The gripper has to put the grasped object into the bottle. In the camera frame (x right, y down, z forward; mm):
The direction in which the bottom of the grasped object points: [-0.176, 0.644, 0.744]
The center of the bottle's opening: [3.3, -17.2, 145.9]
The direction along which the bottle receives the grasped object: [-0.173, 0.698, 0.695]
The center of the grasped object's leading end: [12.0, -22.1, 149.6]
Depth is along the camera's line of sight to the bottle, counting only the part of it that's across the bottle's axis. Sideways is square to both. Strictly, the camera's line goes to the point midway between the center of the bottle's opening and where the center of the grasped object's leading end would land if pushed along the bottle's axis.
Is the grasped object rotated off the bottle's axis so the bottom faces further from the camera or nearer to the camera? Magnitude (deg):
further, 4°

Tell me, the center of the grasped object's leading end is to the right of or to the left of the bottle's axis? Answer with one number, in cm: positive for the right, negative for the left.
0.71

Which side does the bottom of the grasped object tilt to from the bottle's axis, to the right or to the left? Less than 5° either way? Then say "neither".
neither

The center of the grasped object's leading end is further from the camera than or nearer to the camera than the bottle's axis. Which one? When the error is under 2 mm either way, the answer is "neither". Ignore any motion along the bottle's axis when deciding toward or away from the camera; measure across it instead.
further
